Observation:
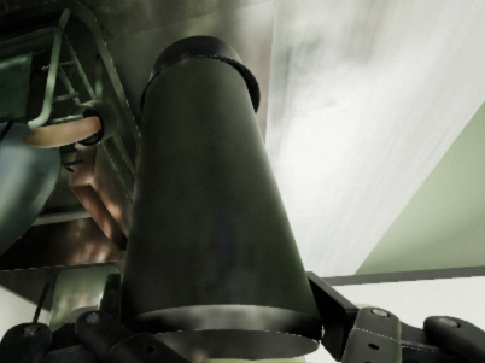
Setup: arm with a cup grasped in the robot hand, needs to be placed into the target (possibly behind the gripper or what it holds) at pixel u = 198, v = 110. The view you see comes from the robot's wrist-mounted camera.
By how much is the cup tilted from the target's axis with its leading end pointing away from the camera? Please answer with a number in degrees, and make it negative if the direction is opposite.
1.3
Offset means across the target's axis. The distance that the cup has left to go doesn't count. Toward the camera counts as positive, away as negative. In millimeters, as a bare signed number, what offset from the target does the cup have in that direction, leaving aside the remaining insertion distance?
9.1
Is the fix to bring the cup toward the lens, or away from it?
Away from the lens, 9.1 mm.
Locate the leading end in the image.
(195, 104)
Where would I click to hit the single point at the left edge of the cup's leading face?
(145, 112)
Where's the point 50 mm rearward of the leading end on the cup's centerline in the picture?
(200, 157)
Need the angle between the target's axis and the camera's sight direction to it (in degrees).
41.1°
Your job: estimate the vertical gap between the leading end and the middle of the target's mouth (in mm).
4.4 mm
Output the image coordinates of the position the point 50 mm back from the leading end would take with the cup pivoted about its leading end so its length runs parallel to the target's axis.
(200, 159)
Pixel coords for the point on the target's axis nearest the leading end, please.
(199, 114)
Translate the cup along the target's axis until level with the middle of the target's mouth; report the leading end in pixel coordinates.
(194, 100)
